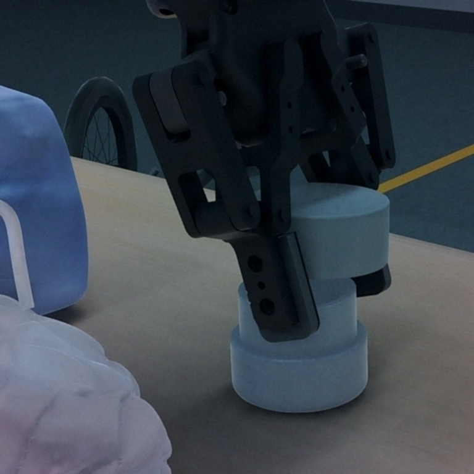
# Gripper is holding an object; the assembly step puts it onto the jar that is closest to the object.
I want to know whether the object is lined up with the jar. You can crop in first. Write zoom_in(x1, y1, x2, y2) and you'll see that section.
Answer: zoom_in(184, 120, 474, 410)
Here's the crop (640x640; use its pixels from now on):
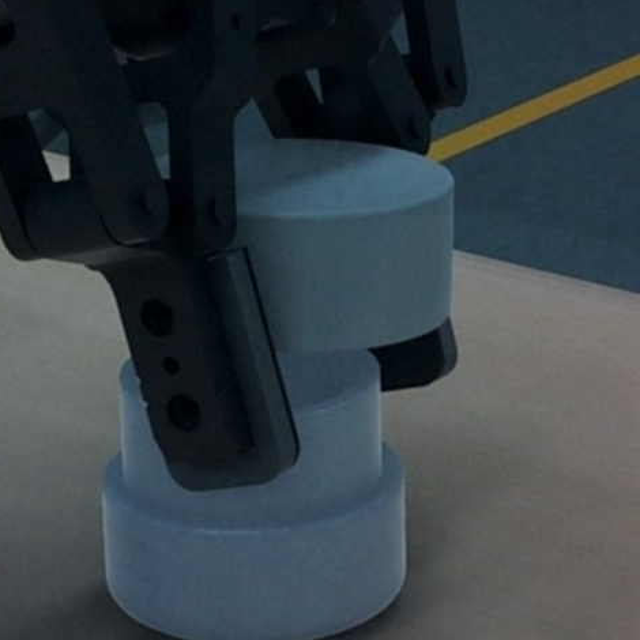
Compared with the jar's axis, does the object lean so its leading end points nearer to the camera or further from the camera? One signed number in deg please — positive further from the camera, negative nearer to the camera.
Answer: -3.6
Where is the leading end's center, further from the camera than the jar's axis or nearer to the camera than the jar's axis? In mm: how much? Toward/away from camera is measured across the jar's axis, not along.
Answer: 7.1 mm further
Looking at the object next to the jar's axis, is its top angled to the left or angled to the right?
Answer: right
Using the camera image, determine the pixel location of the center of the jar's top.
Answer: [249, 369]
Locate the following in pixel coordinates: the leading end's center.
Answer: [293, 305]
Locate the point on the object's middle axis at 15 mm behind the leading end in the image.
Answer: [294, 220]
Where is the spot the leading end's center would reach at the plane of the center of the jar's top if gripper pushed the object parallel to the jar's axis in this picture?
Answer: [294, 353]
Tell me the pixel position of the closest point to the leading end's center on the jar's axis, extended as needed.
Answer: [247, 321]
